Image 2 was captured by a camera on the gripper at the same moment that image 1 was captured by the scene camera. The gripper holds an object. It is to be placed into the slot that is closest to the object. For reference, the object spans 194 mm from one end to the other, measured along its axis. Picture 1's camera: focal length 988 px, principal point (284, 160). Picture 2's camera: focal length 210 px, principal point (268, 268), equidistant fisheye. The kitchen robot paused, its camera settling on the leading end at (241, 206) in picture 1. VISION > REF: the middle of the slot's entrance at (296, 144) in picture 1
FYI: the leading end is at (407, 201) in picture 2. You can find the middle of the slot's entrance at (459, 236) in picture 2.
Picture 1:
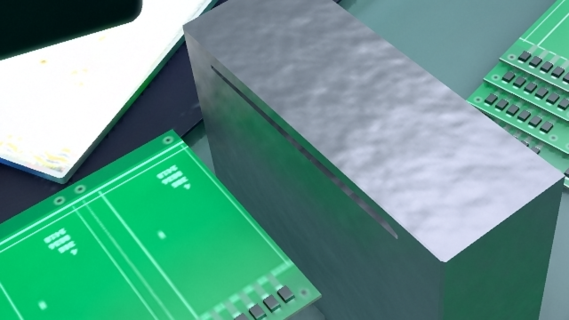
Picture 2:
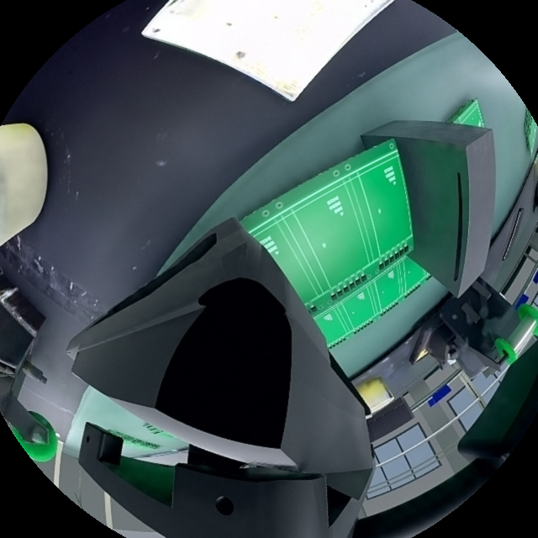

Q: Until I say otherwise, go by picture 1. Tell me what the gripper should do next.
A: Move the object 6.2 mm toward the top of the picture and 37.1 mm nearer to the camera. Then guide it straight in.
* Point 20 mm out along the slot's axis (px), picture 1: (235, 183)
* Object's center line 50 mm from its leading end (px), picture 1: (93, 294)
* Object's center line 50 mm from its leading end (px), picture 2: (346, 239)
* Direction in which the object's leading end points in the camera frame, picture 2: [0.85, -0.51, -0.10]
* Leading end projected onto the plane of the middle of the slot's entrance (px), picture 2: (418, 193)
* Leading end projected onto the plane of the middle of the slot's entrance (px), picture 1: (270, 187)
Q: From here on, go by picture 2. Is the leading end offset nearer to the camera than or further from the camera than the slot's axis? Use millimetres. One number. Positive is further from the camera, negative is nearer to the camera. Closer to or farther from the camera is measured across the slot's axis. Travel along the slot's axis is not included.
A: 9.6
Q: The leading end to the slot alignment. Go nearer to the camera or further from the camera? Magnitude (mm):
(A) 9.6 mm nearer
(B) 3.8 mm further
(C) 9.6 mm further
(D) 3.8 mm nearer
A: A
